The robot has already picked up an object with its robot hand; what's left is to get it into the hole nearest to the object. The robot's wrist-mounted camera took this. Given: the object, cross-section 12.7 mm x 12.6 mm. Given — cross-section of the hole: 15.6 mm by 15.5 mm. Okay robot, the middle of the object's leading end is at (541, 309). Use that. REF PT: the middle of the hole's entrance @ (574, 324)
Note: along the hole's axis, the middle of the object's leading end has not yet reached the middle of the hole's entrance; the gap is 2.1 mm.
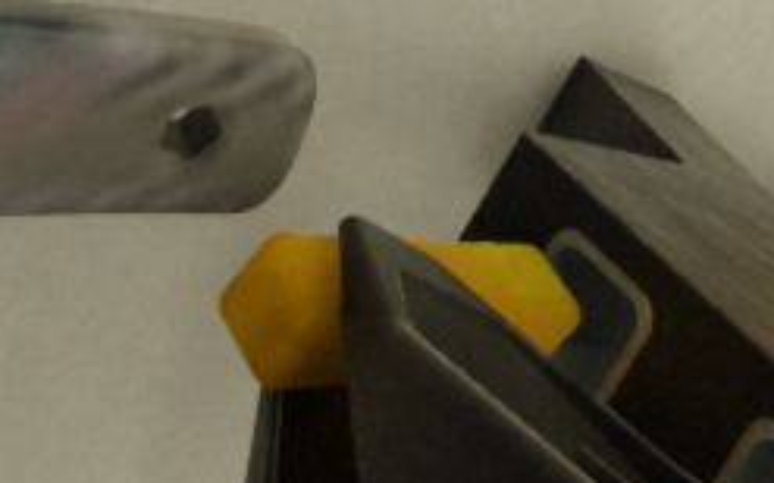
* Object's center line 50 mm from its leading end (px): (279, 312)
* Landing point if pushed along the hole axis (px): (550, 309)

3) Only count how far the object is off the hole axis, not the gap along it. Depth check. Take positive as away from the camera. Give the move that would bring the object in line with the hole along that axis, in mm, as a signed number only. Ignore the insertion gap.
-4.0

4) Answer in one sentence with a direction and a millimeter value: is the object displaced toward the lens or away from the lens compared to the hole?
It is displaced 4.0 mm away from the lens.

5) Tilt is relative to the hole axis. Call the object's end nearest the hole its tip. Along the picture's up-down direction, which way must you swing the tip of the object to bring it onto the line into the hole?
Downward

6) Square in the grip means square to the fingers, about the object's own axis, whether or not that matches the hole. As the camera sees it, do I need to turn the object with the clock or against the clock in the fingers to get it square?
against

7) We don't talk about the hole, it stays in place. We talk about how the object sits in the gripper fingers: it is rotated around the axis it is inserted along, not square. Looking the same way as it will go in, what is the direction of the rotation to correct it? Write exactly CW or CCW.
CCW

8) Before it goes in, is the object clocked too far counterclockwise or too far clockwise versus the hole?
clockwise

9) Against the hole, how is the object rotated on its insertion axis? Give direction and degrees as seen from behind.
Clockwise 11°

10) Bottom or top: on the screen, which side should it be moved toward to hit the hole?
bottom

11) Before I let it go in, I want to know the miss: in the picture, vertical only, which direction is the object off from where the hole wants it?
Up

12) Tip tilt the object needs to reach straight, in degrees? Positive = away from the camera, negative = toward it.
-4°
